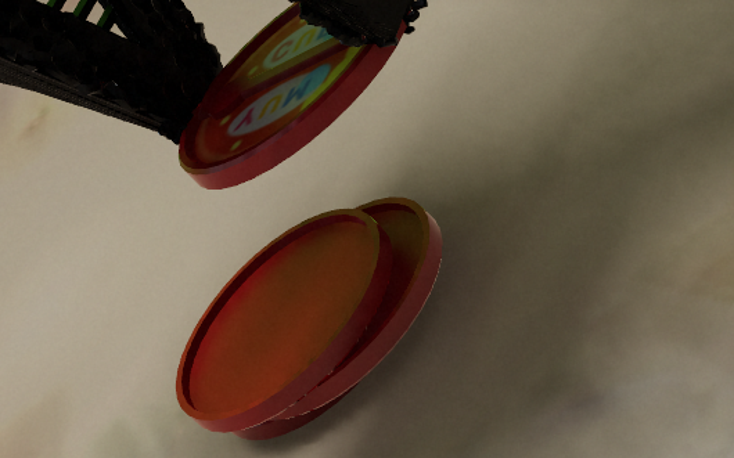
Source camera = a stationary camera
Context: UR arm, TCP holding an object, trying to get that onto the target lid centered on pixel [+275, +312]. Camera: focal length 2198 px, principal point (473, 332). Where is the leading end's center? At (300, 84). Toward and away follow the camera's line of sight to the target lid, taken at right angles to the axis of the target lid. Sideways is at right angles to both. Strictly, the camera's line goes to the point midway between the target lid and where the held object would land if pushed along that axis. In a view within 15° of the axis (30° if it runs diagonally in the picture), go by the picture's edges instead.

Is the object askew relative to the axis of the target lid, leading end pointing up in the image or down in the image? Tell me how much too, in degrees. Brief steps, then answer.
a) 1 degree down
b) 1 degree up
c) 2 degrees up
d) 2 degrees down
Leading end at (300, 84)
10 mm back along its center line: (262, 43)
If it were straight, that would be at (262, 45)
The difference has a component of 1.8 px up in the image
At about 5.81 px/mm, that's 1.8 / 5.81 = 0.3 mm
Its tail end leans asin(0.3 / 10) = 2° that way, so its leading end points down in the image
Answer: d

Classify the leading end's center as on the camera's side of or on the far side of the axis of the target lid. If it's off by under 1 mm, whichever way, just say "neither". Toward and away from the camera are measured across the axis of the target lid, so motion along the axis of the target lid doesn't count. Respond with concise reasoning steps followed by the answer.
Leading end at (300, 84), target lid at (275, 312)
Gap along the axis ≈ 32.5 mm
Pushed straight on, it lands at (417, 203)
Its miss has a component of 25.9 px towards the camera
Scale that way ≈ 2.4 px/mm
Offset = 25.9 / 2.4 = 10.8 mm
Answer: Camera's side

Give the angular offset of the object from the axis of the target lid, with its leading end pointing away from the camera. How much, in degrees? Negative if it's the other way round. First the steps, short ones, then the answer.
Leading end at (300, 84)
10 mm back along its center line: (262, 43)
If it were straight, that would be at (262, 45)
The difference has a component of 1.1 px away from the camera
At about 2.1 px/mm, that's 1.1 / 2.1 = 0.5 mm
Its tail end leans asin(0.5 / 10) = 3° that way, so its leading end points towards the camera
Answer: -3

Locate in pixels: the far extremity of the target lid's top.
(238, 269)

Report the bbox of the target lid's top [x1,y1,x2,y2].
[177, 209, 379, 418]

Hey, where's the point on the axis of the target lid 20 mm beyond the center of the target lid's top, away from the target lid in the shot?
(202, 244)

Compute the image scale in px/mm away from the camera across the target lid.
2.4

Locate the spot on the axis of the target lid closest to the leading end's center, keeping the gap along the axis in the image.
(155, 199)
